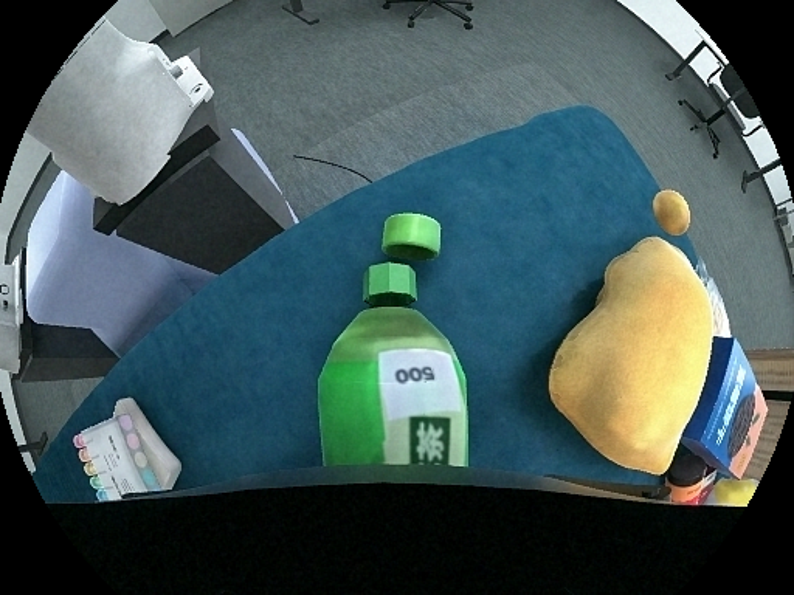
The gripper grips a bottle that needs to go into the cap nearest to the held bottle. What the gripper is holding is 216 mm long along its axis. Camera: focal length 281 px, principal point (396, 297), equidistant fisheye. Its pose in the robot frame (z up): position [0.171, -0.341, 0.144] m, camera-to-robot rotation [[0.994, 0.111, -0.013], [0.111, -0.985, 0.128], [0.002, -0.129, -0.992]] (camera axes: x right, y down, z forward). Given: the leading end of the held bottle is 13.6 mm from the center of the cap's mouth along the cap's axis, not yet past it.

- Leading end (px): (389, 273)
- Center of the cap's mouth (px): (410, 252)
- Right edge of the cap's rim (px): (435, 255)
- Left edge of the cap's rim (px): (384, 249)
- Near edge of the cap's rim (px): (412, 244)
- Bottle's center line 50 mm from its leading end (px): (391, 375)
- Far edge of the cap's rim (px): (408, 259)
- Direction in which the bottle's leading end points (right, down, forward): [-0.02, -0.95, 0.30]
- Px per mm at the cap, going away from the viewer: 0.6
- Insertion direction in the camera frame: [0.11, -0.98, 0.13]
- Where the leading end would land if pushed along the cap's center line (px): (392, 247)
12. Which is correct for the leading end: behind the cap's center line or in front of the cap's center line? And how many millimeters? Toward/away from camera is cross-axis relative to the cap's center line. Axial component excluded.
Can't tell exactly from this view: somewhere between 13.0 mm in front and 0.0 mm. A closer look or another angle would help.
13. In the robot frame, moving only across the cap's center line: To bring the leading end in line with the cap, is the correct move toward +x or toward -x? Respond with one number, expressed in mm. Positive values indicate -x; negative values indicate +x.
-9.4
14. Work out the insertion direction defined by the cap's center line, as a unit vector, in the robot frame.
[0.00, 1.00, -0.01]
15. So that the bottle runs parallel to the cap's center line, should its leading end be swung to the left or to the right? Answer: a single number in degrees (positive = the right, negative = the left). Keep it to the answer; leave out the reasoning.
+7.5
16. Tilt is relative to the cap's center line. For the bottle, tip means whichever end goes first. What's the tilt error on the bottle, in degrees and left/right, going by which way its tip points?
7.5° left
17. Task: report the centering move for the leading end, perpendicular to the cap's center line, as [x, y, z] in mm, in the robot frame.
[9.4, 0.0, -6.0]
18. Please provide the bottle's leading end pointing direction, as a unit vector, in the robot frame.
[-0.13, 0.98, -0.18]
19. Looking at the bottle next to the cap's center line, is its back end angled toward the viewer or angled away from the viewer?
Toward
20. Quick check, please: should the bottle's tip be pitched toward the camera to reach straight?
Yes
